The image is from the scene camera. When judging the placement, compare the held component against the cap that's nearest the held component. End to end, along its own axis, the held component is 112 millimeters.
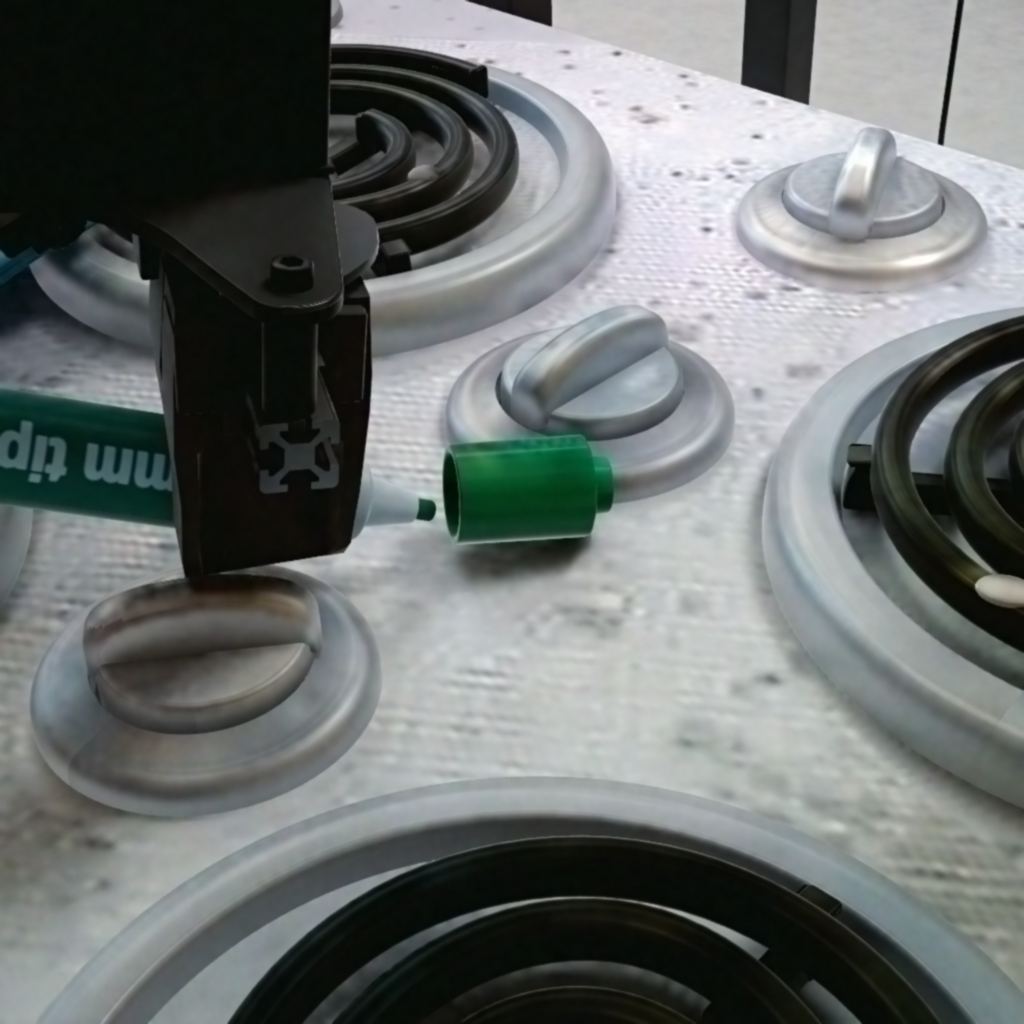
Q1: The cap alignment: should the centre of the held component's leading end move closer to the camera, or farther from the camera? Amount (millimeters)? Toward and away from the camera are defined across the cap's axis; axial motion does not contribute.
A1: 0 mm

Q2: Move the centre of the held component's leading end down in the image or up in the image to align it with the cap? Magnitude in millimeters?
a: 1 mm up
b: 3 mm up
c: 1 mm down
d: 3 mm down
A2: b

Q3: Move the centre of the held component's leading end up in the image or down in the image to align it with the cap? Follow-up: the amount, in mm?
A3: Up, 3 mm

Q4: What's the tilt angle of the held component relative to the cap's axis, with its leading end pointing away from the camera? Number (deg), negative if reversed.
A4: 13.2

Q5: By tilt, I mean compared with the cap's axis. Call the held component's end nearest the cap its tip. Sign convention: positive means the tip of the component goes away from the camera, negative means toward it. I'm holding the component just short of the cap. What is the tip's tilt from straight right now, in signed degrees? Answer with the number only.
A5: 13.2
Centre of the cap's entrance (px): [451, 494]
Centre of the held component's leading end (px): [433, 511]
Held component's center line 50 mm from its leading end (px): [139, 466]
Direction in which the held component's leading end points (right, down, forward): [0.90, 0.14, 0.42]
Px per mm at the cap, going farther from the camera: 1.0
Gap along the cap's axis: 3 mm
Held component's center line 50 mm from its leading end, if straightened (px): [129, 532]
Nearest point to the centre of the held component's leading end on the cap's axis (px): [432, 496]
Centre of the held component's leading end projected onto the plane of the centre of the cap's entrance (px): [452, 509]
